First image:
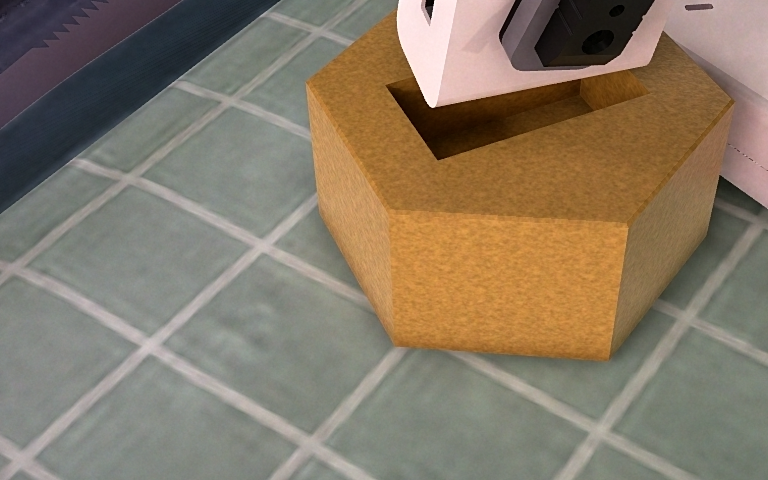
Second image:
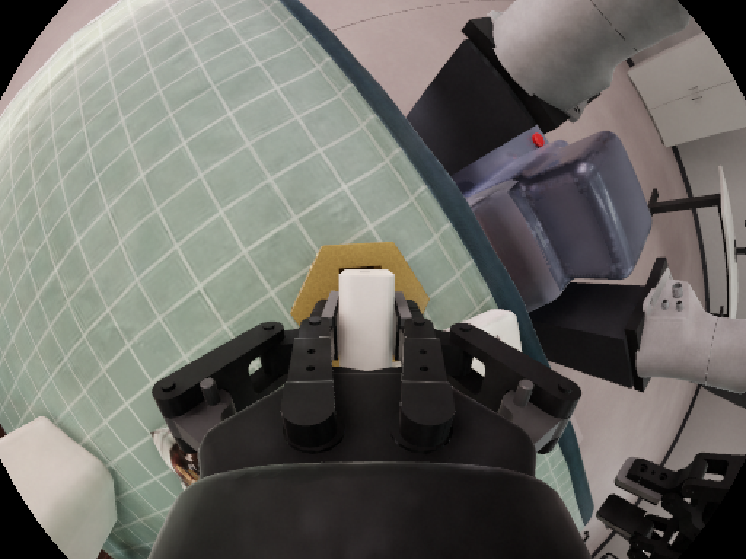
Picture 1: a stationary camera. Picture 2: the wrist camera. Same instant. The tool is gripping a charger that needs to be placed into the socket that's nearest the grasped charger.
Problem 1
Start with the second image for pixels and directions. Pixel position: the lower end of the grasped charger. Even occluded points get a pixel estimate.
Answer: [366, 308]
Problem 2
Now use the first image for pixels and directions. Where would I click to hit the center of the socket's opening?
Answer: [516, 89]
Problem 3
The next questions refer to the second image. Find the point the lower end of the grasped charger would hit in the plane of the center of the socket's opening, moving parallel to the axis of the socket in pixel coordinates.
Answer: [363, 306]
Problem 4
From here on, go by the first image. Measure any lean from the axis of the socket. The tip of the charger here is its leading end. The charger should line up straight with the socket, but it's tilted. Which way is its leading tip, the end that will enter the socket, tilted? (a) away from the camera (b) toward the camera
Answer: a
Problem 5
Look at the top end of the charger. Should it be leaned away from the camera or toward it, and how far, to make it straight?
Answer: Away from the camera, 9 degrees
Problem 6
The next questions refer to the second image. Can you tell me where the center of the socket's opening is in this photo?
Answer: [363, 306]
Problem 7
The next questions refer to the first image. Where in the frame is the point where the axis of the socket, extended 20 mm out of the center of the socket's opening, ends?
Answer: [520, 14]
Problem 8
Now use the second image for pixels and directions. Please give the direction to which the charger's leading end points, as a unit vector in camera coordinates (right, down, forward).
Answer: [-0.02, -0.09, 1.00]
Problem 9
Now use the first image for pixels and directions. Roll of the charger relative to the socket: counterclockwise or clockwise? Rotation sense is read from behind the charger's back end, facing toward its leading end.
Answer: Clockwise
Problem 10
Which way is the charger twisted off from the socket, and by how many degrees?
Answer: Clockwise, 4°
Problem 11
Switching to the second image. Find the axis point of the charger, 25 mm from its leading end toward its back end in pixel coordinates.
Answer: [366, 317]
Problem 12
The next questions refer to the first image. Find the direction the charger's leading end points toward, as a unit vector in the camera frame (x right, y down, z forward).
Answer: [-0.09, 0.56, 0.82]
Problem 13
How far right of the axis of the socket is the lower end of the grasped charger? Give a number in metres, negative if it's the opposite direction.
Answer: +0.0002
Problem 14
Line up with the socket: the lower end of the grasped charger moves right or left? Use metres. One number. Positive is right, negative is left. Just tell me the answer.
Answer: -0.0002
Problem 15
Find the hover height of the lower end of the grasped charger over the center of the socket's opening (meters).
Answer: 0.0096 m
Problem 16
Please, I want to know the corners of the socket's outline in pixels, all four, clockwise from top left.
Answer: [384, 85], [586, 25], [650, 93], [437, 160]
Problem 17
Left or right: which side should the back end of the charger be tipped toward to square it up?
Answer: Left
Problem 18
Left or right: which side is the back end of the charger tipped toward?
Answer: Right
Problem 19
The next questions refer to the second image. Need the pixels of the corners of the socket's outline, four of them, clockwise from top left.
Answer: [338, 268], [381, 265], [386, 341], [345, 347]
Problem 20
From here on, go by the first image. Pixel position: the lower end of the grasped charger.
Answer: [519, 53]
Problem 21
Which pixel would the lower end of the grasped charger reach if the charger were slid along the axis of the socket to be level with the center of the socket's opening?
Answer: [517, 88]
